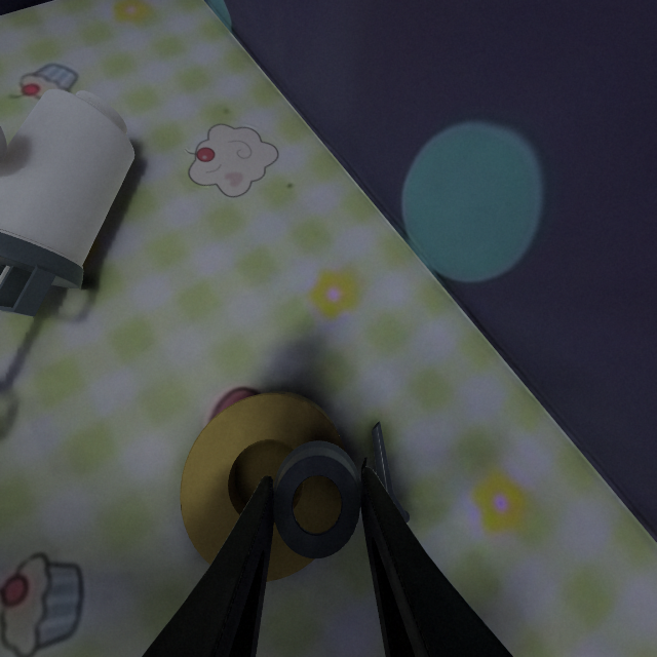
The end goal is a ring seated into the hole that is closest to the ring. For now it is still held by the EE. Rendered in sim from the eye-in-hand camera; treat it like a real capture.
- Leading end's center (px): (317, 488)
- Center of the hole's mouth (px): (266, 480)
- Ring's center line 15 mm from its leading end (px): (317, 503)
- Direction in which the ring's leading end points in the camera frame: [-0.04, 0.32, 0.95]
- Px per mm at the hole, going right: 2.0
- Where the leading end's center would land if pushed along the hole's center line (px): (317, 469)
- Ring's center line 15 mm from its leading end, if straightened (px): (317, 509)
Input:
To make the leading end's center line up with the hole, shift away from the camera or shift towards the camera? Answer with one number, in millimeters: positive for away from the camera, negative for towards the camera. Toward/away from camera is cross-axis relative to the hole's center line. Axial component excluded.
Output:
10.2
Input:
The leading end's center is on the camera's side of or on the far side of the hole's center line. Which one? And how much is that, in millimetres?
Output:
Camera's side, 10.2 mm
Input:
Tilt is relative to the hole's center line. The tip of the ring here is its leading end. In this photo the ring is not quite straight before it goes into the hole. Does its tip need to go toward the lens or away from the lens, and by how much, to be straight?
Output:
Toward the lens, 5°
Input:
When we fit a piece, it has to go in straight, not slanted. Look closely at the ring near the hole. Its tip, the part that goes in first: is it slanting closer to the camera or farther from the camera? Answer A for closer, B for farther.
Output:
B
